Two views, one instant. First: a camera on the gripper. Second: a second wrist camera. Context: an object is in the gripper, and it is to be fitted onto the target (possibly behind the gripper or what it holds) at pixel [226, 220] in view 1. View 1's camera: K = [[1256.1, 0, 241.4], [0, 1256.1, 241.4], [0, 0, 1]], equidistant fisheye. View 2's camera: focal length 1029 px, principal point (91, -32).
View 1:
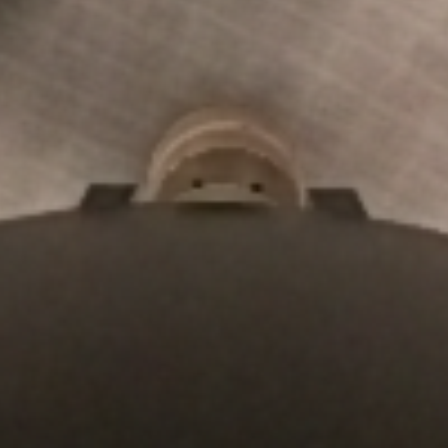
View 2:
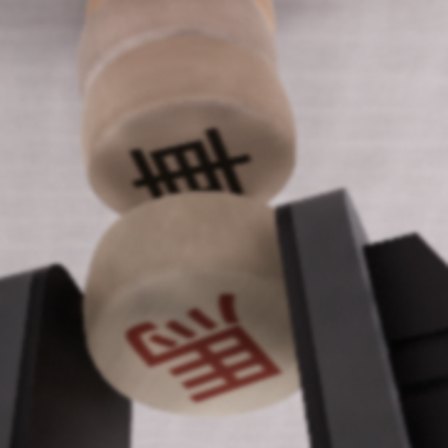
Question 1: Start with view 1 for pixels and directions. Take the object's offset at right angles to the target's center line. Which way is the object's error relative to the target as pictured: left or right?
Left
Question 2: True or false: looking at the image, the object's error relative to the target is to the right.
False
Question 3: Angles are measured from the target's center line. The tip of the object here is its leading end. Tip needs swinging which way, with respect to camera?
Toward the camera.
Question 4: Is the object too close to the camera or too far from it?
Too far
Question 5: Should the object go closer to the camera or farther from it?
Closer
